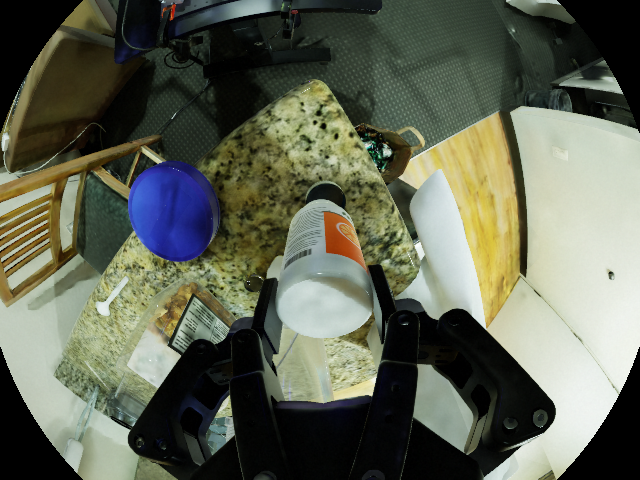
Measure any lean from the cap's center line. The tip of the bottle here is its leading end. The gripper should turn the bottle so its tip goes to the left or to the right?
So the tip goes to the left.
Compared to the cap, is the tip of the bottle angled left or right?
Right.
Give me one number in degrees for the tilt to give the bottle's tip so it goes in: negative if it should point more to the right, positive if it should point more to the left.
+4°
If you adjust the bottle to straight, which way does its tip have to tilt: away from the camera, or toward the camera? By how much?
Away from the camera, 2 degrees
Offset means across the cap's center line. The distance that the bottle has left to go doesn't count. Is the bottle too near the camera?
No
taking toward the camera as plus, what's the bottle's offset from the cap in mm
-2.2 mm
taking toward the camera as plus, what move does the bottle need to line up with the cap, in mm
+2.2 mm
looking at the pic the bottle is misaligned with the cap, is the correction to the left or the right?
to the right
